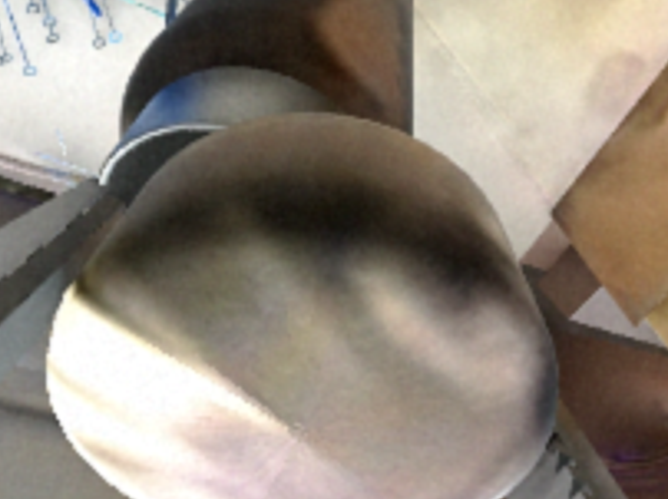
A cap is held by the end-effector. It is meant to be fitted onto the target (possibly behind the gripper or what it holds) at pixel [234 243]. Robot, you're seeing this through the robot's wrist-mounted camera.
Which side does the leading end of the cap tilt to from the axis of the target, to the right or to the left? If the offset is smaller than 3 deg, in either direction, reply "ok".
ok
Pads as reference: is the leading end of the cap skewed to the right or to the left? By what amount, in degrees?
left, 1 deg
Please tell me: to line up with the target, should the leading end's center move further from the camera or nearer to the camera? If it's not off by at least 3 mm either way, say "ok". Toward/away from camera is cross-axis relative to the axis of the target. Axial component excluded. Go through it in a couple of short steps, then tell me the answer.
Leading end at [315, 297], target at [234, 243]
Gap along the axis ≈ 16.5 mm
Pushed straight on, it lands at [326, 234]
Its miss has a component of 33.3 px nearer to the camera
Scale that way ≈ 3.42 px/mm
Offset = 33.3 / 3.42 = 9.7 mm
Answer: further
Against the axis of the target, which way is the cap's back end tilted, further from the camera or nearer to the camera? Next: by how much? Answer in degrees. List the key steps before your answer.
Leading end at [315, 297]
20 mm back along its center line: [305, 387]
If it were straight, that would be at [296, 400]
The difference has a component of 12.7 px nearer to the camera
At about 3.55 px/mm, that's 12.7 / 3.55 = 3.6 mm
Its back end leans asin(3.6 / 20) = 10° that way, so its leading end points further from the camera
Answer: nearer, 10 deg
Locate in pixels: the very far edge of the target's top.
[219, 324]
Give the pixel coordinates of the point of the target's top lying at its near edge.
[257, 126]
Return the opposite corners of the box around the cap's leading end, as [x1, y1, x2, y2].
[122, 113, 512, 419]
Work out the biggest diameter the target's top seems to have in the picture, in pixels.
292 px
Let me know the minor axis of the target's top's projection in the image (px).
195 px
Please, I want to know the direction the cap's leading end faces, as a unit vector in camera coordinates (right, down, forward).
[0.04, -0.54, 0.84]
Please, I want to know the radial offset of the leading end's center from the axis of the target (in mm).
20.2 mm
